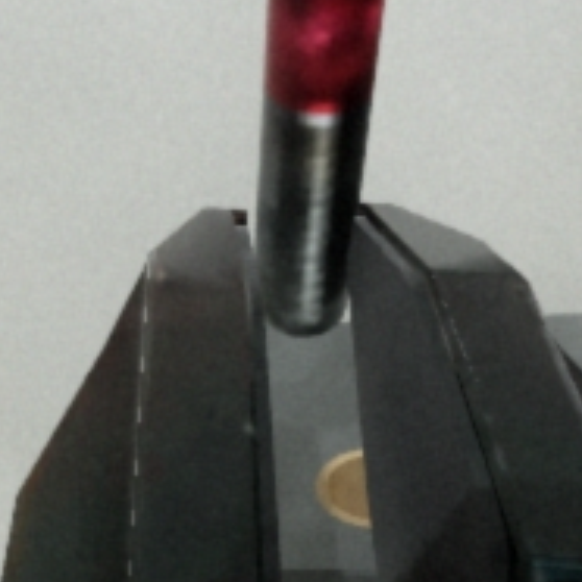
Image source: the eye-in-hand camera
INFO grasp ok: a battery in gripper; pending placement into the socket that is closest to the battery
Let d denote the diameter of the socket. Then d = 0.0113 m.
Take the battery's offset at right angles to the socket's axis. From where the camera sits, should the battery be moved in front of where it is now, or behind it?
behind

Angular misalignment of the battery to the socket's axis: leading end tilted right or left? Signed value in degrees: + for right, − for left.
-8

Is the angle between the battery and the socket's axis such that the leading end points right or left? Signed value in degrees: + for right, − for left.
-8

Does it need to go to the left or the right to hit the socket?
right

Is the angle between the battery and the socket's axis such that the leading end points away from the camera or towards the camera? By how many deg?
15° away
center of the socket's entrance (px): (374, 486)
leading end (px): (298, 306)
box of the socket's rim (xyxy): [326, 455, 424, 519]
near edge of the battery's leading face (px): (298, 341)
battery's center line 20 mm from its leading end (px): (311, 160)
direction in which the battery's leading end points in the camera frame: [0.00, 0.81, 0.58]

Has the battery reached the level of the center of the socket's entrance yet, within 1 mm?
no
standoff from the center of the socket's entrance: 25 mm
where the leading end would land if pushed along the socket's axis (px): (315, 494)
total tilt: 17°
